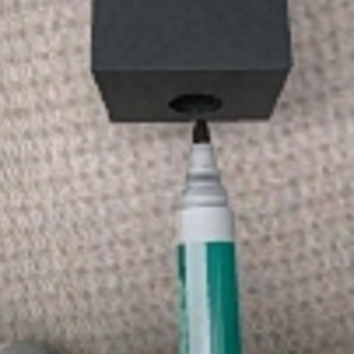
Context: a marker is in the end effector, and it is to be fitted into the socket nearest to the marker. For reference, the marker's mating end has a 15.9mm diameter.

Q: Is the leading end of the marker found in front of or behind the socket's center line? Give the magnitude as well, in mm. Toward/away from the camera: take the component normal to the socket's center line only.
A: Can't tell exactly from this view: probably between 9.0 mm in front and 4.0 mm behind. A closer look or another angle would help.
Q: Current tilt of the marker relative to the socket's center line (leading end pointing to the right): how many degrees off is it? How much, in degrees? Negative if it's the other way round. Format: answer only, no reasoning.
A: -1
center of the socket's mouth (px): (196, 104)
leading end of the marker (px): (200, 118)
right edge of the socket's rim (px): (223, 103)
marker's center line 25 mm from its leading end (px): (204, 204)
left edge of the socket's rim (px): (168, 105)
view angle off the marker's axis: 71°
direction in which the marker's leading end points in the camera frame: [-0.04, -0.96, 0.29]
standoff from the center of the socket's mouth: 7.1 mm
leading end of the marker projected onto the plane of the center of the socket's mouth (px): (199, 95)
